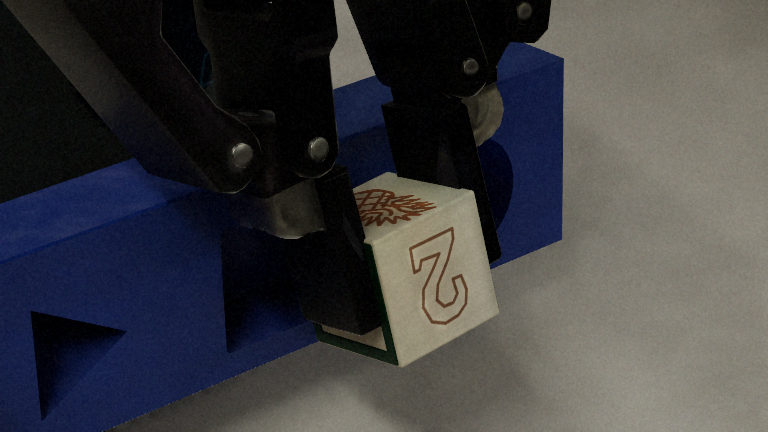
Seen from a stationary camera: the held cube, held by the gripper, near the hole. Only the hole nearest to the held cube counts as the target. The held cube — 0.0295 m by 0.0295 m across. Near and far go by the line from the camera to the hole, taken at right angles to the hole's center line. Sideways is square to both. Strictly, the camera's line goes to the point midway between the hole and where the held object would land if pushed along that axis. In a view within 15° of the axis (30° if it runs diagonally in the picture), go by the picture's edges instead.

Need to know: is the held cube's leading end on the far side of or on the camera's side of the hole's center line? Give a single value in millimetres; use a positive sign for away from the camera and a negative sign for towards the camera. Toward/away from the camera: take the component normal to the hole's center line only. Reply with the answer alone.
7
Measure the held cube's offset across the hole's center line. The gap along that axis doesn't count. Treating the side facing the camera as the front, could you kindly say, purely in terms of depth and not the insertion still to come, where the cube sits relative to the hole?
Behind it
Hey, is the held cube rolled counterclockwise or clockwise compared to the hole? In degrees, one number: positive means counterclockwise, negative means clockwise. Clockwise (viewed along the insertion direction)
5
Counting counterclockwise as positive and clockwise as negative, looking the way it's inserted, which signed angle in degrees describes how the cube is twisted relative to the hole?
5°
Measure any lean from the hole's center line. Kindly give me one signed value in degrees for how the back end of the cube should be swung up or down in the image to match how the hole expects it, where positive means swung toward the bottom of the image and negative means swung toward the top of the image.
+8°
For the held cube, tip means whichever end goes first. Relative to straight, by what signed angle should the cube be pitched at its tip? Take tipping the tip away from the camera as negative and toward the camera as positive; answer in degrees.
+7°
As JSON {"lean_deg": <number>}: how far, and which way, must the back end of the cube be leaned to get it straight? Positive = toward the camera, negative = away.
{"lean_deg": -7}
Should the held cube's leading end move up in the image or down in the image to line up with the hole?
Down
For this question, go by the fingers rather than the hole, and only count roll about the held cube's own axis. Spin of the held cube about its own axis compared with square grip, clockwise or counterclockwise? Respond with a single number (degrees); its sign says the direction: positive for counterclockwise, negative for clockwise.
-1
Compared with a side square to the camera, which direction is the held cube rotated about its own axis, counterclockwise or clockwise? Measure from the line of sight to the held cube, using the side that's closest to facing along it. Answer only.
Counterclockwise
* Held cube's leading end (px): (352, 256)
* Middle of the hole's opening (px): (278, 271)
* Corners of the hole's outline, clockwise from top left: (219, 230), (329, 190), (333, 310), (227, 354)
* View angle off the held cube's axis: 40°
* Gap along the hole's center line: 11 mm
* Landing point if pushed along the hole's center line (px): (321, 240)
